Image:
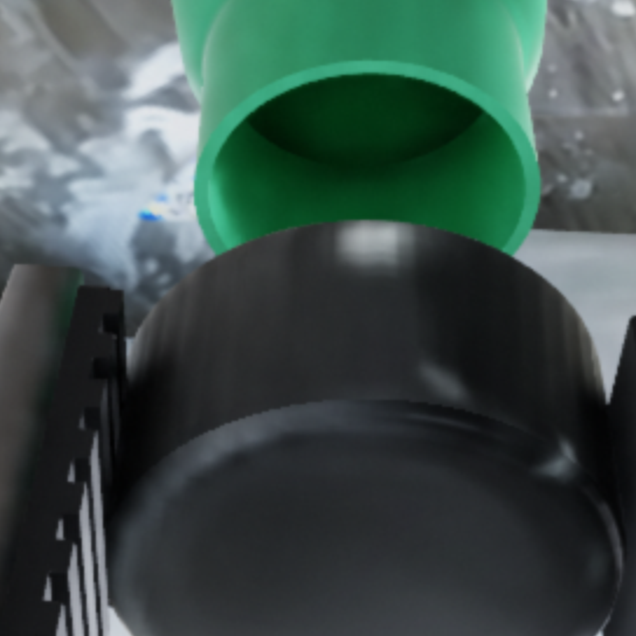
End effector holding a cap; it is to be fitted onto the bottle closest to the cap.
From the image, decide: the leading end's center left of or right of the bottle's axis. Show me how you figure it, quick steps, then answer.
Leading end at (362, 399), bottle at (367, 198)
Gap along the axis ≈ 17.2 mm
Pushed straight on, it lands at (357, 239)
Its miss has a component of 10.6 px left
Scale that way ≈ 12.21 px/mm
Offset = 10.6 / 12.21 = 0.9 mm
Answer: Left
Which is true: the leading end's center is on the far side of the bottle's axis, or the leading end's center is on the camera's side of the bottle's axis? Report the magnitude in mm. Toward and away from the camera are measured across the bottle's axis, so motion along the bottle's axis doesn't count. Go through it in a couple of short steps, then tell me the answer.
Leading end at (362, 399), bottle at (367, 198)
Gap along the axis ≈ 17.2 mm
Pushed straight on, it lands at (357, 239)
Its miss has a component of 40.8 px away from the camera
Scale that way ≈ 8.89 px/mm
Offset = 40.8 / 8.89 = 4.6 mm
Answer: 4.6 mm to the far side
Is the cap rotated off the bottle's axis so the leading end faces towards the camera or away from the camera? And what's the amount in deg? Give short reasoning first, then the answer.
If it were straight, the cap would be seen about 50° from end-on
It's seen about 47° from end-on
Its tail end leans 50 - 47 = 3° towards the camera, so its leading end points away from the camera
Answer: 3° away
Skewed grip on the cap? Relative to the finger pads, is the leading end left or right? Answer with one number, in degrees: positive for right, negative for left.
-1
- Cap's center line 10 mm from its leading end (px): (363, 504)
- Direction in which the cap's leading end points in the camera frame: [0.00, -0.65, 0.76]
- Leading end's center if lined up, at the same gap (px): (372, 358)
